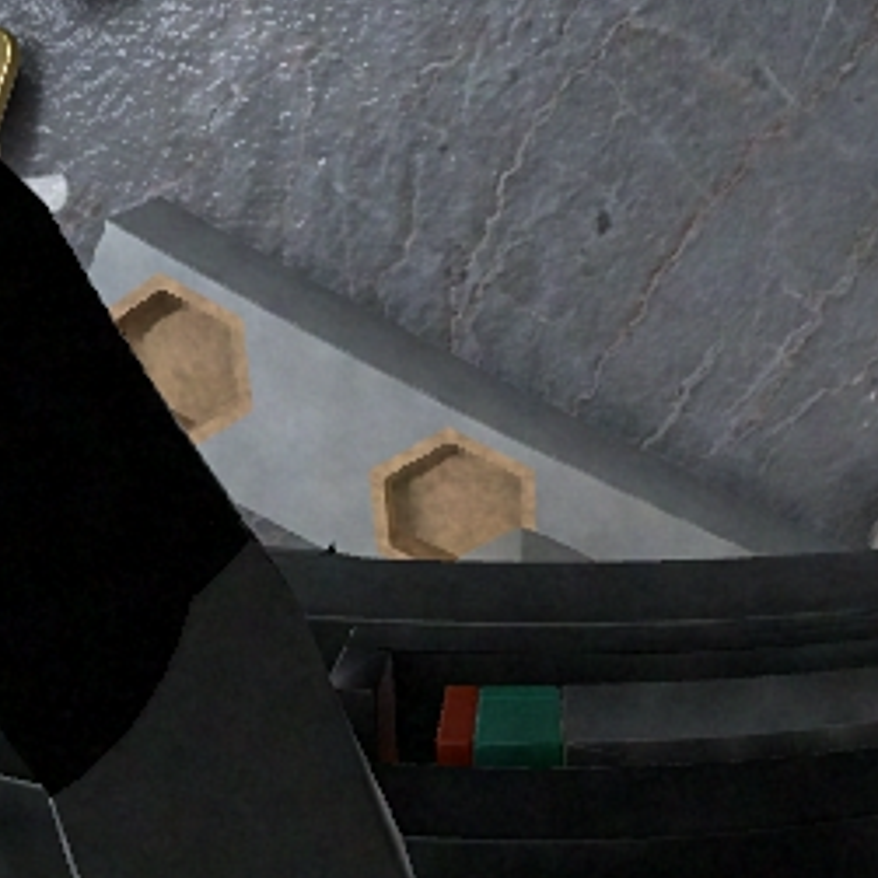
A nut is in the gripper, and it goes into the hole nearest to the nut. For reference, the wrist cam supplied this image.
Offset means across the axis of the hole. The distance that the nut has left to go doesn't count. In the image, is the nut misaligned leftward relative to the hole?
No

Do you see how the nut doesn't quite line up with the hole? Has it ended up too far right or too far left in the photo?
It's ended up too far right.

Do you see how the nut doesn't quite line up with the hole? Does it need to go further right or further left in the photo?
It needs to go further left.

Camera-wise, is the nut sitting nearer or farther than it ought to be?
nearer
